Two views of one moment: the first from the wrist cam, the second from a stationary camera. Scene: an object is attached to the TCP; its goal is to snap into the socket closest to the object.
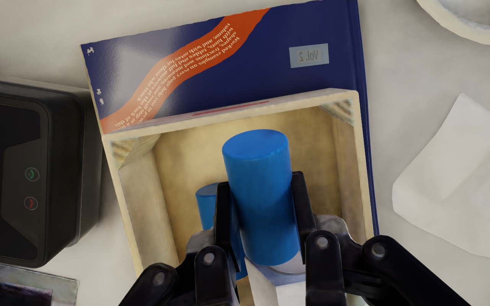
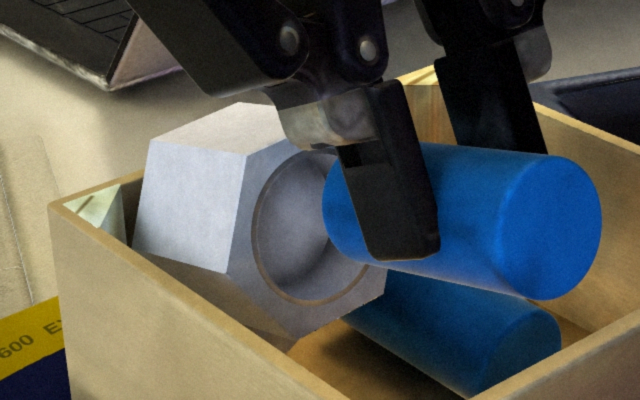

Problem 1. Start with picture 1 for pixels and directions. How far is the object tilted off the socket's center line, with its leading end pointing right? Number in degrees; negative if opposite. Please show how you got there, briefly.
Leading end at x=272, y=245
50 mm back along its center line: x=257, y=162
If it were straight, that would be at x=257, y=161
The difference has a component of 0.2 px right
At about 2.21 px/mm, that's 0.2 / 2.21 = 0.1 mm
Its back end leans asin(0.1 / 50) = 0° that way
So: 0

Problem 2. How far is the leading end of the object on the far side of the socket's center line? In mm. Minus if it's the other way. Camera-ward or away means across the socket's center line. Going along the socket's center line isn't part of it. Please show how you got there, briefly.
Picture 1: leading end at x=272, y=245, socket at x=293, y=248
Picture 2: leading end at x=370, y=200, socket at x=317, y=227
Let g be the gap along the axis, d the offset away from picture 1's camera, and s the offset to the right in picture 1
s ≈ -11.1 mm
In picture 1 it looks 2.6 mm out along the axis: 0.74 g + 0.68 d + 0.03 s = 2.6
In picture 2 it looks -8.8 mm across the axis (down is positive): 0.88 d + 0.48 s = -8.8
Solving: g = 7.6 mm, d = -3.9 mm
So: -3.9

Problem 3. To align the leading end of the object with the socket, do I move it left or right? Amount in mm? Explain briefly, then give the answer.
Leading end at x=272, y=245, socket at x=293, y=248
Gap along the axis ≈ 7.5 mm
Pushed straight in, it lands at x=273, y=256
Its miss has a component of 21.0 px left
Scale that way ≈ 1.89 px/mm
Offset = 21.0 / 1.89 = 11.1 mm
So: right, 11.1 mm

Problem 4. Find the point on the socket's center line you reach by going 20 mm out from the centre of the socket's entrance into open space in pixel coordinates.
x=289, y=218

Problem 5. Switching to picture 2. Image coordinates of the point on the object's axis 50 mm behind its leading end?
x=518, y=224

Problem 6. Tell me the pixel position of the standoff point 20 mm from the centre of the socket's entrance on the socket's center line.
x=370, y=238

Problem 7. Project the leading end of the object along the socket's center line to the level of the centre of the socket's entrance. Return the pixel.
x=351, y=196
